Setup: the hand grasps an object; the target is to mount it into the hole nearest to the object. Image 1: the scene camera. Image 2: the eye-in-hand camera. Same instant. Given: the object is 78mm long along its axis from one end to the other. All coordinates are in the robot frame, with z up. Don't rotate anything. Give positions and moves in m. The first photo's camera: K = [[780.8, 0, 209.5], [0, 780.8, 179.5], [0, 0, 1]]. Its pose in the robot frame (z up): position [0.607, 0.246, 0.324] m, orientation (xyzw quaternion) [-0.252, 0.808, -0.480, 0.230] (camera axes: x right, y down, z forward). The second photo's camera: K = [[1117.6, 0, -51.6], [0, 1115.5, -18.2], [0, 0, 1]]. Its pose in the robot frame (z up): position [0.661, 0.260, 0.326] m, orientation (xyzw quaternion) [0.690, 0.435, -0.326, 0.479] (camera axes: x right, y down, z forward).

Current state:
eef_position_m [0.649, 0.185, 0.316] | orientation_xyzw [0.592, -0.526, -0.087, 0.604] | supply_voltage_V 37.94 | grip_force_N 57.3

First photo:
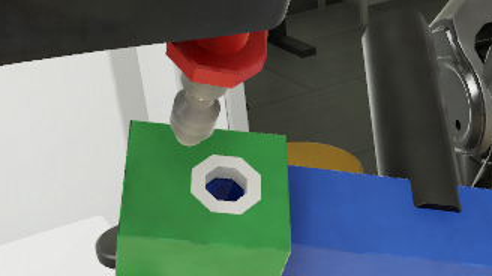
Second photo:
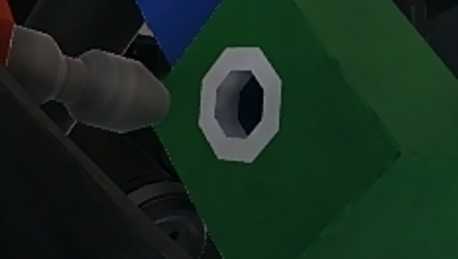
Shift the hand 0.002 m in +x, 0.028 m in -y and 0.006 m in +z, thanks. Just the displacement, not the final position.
[0.002, -0.028, 0.006]
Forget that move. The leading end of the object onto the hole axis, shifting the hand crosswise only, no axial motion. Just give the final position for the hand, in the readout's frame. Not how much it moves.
[0.646, 0.176, 0.317]
